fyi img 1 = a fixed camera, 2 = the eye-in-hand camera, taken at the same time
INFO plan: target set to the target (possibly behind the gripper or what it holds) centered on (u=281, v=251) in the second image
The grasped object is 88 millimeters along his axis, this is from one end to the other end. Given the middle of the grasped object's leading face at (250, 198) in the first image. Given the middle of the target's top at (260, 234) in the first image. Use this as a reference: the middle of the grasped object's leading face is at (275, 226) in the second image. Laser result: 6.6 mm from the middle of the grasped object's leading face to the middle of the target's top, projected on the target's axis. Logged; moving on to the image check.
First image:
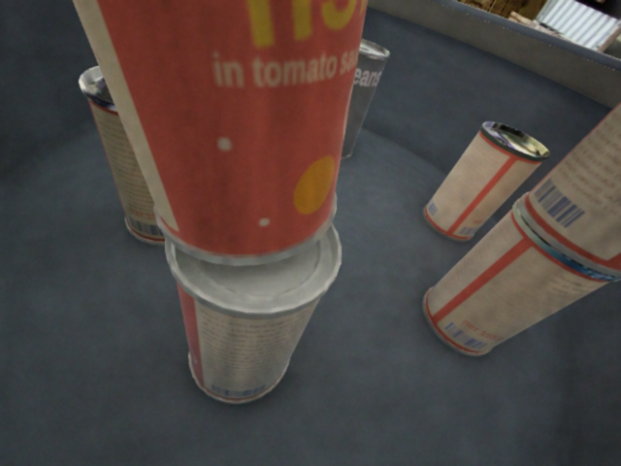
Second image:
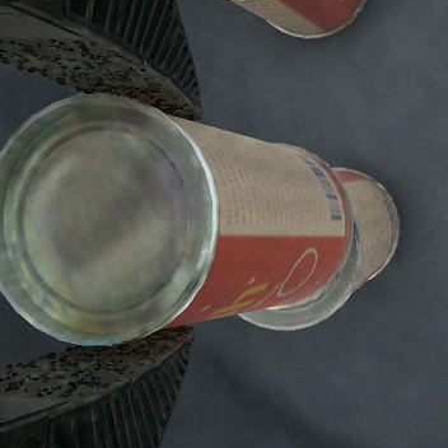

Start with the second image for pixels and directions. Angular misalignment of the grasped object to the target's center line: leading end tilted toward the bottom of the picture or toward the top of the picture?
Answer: Down
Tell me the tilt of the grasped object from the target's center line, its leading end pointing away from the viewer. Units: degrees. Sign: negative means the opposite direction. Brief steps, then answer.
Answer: Leading end at (275, 226)
50 mm back along its center line: (191, 223)
If it were straight, that would be at (216, 243)
The difference has a component of 16.7 px away from the viewer
At about 3.96 px/mm, that's 16.7 / 3.96 = 4.2 mm
Its rear end leans asin(4.2 / 50) = 5° that way, so its leading end points toward the viewer
Final answer: -5
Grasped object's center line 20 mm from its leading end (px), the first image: (244, 134)
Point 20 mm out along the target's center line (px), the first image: (269, 179)
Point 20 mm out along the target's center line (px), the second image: (262, 259)
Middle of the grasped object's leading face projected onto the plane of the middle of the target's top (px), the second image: (281, 224)
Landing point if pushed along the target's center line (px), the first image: (248, 214)
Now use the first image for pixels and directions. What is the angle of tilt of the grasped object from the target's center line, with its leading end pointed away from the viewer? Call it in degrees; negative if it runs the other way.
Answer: -2
